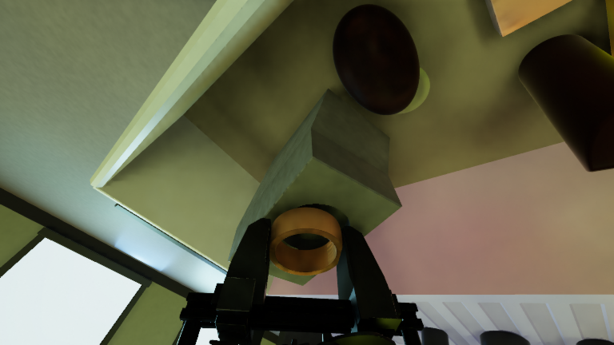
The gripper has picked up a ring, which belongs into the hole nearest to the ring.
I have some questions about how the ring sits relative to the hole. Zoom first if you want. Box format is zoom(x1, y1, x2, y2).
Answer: zoom(260, 120, 450, 310)
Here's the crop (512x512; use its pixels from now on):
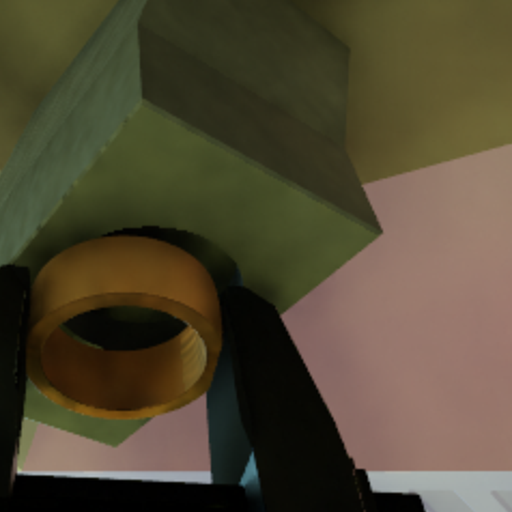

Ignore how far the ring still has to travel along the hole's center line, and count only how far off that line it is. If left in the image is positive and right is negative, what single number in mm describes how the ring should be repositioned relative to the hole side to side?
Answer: -5 mm

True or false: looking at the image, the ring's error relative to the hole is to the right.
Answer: False

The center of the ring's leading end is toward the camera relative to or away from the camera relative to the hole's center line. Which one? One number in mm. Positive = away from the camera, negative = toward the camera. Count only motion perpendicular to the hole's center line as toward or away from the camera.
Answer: 0

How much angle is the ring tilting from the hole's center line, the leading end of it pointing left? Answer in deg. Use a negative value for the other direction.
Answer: -0.1
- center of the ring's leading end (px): [123, 302]
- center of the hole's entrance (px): [147, 295]
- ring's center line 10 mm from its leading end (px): [123, 341]
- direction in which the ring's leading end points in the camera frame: [-0.01, -0.58, 0.82]
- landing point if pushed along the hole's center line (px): [123, 295]
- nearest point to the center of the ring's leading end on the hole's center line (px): [147, 303]
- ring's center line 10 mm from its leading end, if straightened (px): [123, 342]
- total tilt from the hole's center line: 1.9 degrees
